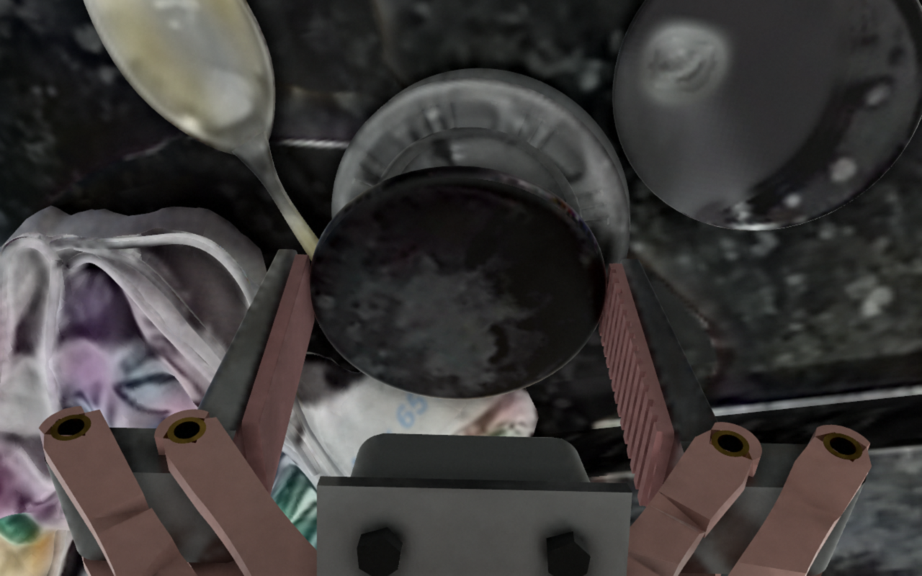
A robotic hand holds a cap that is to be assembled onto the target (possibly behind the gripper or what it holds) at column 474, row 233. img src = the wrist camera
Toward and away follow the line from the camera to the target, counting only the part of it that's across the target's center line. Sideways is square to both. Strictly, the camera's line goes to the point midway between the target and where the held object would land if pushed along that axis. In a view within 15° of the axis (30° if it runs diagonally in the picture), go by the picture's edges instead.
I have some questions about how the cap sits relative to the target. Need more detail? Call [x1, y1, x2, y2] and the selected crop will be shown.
[250, 30, 740, 520]
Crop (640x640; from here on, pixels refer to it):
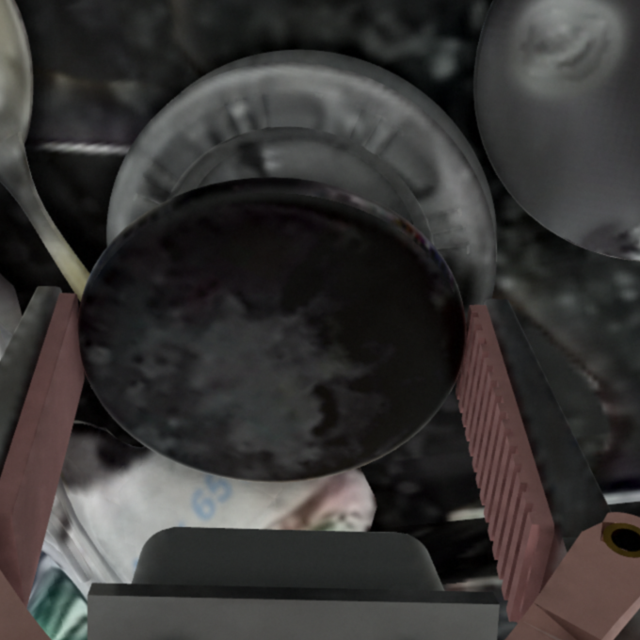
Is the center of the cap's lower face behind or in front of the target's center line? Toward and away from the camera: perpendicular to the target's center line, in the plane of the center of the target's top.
Behind
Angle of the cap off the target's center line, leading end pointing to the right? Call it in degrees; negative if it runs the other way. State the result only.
-15
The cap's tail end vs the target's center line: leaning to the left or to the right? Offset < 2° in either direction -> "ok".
Right
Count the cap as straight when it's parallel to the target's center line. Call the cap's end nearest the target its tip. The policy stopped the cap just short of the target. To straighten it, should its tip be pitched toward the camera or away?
Its tip should be pitched away from the camera.
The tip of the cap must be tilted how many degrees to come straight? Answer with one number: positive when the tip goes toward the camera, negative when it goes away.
-9°
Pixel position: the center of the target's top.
[293, 266]
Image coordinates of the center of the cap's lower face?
[271, 339]
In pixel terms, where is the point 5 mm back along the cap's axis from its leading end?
[271, 357]
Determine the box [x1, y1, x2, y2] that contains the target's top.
[121, 87, 475, 420]
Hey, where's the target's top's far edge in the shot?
[231, 405]
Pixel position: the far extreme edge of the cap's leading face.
[209, 461]
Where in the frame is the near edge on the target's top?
[366, 102]
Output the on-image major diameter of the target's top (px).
361 px
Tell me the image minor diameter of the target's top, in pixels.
327 px
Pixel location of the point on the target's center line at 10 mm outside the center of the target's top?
[283, 286]
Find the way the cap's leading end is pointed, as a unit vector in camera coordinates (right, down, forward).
[0.01, -0.65, 0.76]
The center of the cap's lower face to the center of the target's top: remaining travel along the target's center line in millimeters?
18.1 mm
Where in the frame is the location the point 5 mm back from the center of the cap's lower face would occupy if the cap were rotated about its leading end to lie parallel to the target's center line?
[266, 351]
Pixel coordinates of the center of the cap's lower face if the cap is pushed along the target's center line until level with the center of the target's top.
[289, 299]
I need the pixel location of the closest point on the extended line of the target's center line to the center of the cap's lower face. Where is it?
[275, 304]
